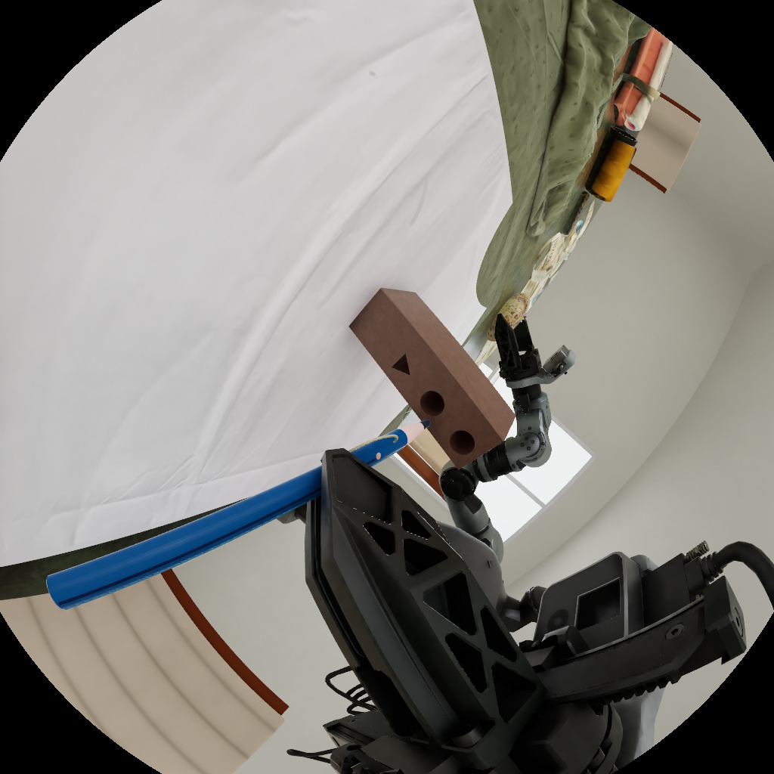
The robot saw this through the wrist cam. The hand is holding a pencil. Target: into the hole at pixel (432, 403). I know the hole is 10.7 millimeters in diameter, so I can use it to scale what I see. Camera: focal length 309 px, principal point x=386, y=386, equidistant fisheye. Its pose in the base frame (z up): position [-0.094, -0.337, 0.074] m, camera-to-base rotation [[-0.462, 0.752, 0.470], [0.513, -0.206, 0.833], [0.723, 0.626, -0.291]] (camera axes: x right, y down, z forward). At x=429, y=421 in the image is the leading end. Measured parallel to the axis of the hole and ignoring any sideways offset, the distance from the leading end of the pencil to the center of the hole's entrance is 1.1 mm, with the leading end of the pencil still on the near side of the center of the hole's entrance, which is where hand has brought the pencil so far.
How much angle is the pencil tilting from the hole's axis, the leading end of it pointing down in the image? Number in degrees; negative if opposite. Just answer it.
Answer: 1
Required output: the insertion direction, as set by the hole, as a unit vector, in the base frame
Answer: [0.00, 1.00, 0.00]
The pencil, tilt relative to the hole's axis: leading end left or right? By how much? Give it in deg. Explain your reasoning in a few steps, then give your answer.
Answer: Leading end at x=429, y=421
50 mm back along its center line: x=342, y=467
If it were straight, that would be at x=357, y=474
The difference has a component of 16.0 px left
At about 2.95 px/mm, that's 16.0 / 2.95 = 5.4 mm
Its back end leans asin(5.4 / 50) = 6° that way, so its leading end points right
Final answer: 6° right
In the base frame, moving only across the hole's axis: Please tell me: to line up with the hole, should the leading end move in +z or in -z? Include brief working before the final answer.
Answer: Move right ≈ 0.4 mm, along [-0.54, 0.00, 0.84]
Move down in the image ≈ -7.6 mm, along [0.84, 0.00, 0.54]
z: 0.4 × 0.84 + -7.6 × 0.54 = -3.8 mm
Final answer: -z
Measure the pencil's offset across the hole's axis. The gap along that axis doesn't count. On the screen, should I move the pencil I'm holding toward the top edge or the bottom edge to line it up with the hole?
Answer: top
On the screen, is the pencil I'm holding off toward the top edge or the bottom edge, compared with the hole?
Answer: bottom
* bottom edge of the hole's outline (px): x=431, y=416
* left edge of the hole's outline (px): x=420, y=401
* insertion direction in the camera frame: [0.51, -0.21, 0.83]
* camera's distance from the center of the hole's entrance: 12.6 cm
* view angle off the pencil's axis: 34°
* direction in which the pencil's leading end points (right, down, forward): [0.60, -0.18, 0.78]
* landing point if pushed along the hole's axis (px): x=430, y=421
